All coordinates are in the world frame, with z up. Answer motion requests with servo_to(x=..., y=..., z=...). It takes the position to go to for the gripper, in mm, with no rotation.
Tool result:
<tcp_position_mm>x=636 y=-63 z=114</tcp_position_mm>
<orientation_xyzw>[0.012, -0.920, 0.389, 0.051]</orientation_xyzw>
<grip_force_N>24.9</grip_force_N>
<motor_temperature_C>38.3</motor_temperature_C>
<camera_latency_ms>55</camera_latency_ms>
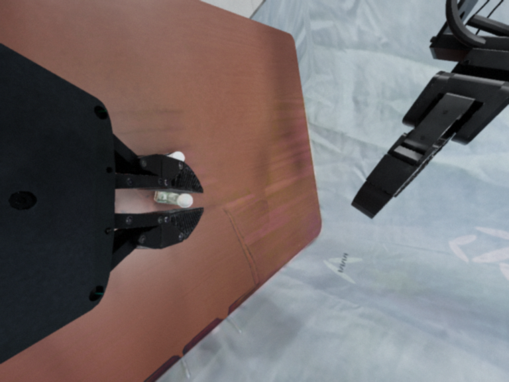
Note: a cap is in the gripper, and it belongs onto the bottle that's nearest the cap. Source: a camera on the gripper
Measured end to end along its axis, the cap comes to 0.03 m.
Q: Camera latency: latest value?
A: 55 ms
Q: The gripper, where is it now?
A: x=636 y=-63 z=114
